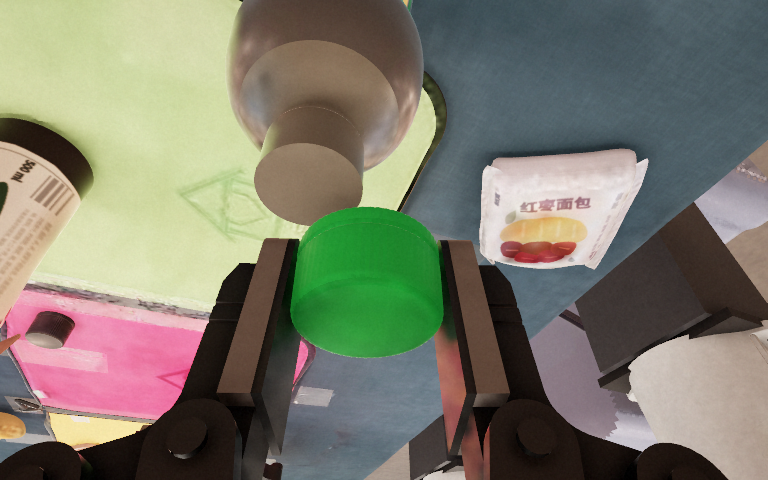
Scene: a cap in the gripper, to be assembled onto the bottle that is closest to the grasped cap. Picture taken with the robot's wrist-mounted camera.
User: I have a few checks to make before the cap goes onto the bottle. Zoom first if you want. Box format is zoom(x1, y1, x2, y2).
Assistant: zoom(220, 10, 600, 390)
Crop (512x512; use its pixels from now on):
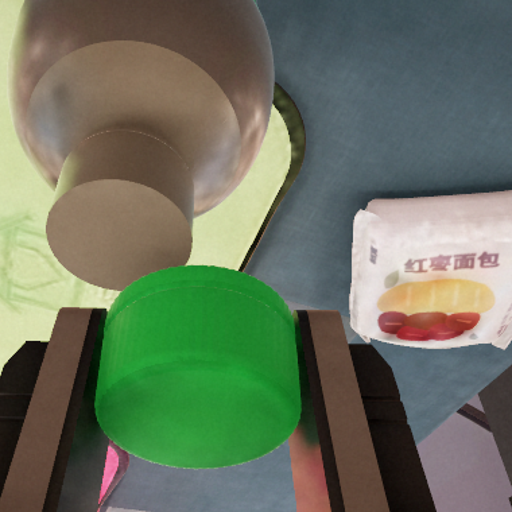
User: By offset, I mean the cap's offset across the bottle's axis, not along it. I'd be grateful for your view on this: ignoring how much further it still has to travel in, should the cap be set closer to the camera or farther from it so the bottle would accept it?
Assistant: closer
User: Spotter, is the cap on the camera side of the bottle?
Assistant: No
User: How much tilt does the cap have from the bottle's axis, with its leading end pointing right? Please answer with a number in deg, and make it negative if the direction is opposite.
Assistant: 0
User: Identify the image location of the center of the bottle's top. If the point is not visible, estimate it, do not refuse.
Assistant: (119, 240)
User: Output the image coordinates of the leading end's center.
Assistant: (200, 330)
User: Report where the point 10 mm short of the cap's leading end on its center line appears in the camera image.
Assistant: (199, 380)
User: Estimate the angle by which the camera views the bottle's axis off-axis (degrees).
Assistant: 41 deg
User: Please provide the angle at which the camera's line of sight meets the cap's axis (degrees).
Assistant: 49 deg
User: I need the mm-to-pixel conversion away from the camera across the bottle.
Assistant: 4.3
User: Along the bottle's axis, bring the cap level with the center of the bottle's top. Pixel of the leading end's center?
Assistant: (201, 260)
